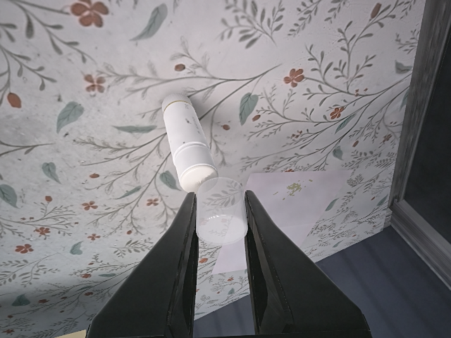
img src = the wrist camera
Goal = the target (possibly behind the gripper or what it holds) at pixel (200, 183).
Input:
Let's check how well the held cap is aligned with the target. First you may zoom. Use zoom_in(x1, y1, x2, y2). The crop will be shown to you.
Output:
zoom_in(150, 140, 260, 250)
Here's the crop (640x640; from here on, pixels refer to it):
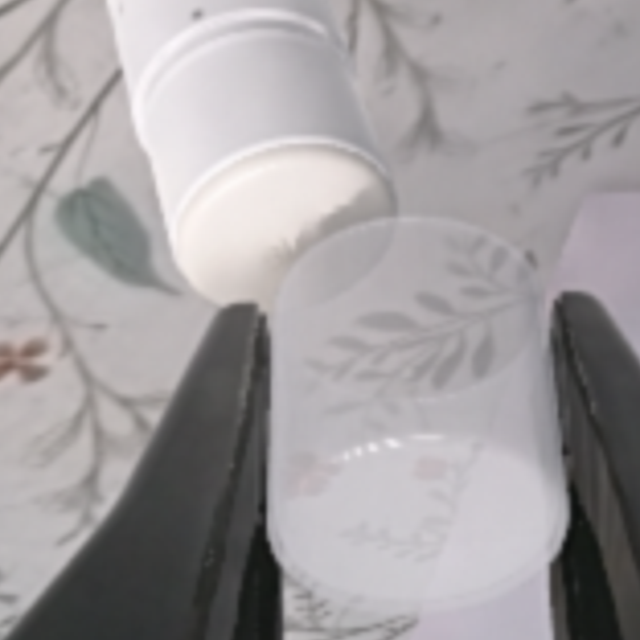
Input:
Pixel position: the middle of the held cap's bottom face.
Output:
[409, 313]
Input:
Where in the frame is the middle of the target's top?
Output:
[295, 252]
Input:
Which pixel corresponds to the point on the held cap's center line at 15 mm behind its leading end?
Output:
[414, 438]
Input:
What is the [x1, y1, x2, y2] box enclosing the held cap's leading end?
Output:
[273, 214, 545, 402]
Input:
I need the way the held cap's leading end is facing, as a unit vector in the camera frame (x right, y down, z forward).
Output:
[-0.04, -0.65, 0.76]
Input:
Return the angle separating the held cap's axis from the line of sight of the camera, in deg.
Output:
47
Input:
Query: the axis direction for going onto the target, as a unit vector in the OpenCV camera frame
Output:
[-0.29, -0.66, 0.69]
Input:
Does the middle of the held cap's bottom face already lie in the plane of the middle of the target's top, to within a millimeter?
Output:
no
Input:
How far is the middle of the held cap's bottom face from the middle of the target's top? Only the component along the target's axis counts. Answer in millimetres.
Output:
11 mm
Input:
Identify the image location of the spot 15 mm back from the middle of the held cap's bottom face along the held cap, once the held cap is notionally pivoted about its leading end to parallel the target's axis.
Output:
[456, 437]
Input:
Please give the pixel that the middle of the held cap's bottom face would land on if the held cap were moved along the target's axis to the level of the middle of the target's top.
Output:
[380, 234]
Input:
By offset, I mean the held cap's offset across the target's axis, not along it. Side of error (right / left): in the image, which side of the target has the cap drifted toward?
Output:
Right
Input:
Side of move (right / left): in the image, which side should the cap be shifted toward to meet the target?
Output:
Left
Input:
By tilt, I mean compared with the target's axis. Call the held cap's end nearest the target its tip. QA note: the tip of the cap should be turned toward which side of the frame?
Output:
Left
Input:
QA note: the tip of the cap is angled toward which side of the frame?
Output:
Right
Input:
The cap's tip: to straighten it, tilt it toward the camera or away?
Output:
Toward, by 5°.
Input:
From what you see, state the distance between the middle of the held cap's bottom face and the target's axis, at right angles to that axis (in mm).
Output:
9
